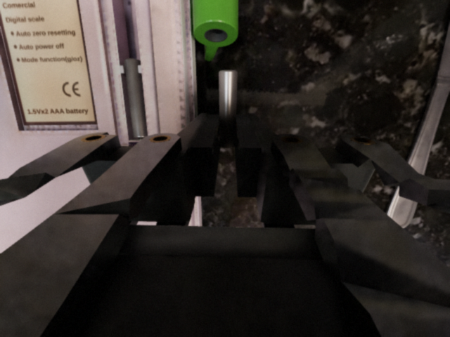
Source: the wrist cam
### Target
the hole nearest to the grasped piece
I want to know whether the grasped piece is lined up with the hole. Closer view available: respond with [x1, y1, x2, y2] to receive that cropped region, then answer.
[150, 10, 300, 160]
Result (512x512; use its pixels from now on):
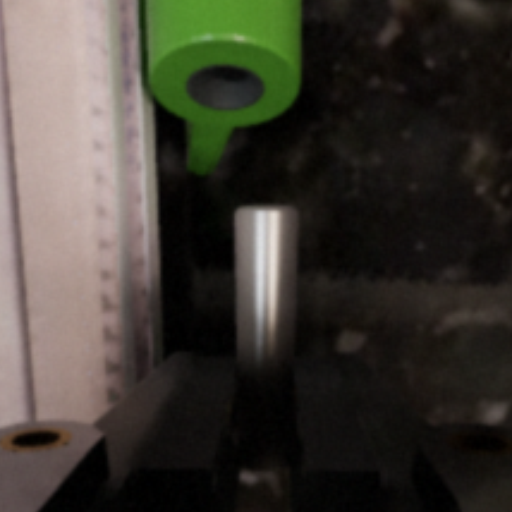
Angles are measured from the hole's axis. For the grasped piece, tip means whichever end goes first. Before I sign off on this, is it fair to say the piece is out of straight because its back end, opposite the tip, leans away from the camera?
Yes
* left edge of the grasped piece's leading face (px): [235, 206]
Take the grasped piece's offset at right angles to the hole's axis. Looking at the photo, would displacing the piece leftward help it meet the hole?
Yes
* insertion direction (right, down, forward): [0.00, -0.98, -0.19]
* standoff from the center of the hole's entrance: 17.7 mm
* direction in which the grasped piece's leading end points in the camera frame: [0.00, -0.90, -0.43]
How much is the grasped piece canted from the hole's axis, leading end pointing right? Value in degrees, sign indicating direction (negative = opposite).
0
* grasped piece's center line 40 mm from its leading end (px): [264, 447]
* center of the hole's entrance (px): [225, 88]
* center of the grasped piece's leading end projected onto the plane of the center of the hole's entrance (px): [267, 82]
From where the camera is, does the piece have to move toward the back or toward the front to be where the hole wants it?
back
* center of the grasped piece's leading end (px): [266, 206]
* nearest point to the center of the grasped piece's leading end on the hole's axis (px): [226, 210]
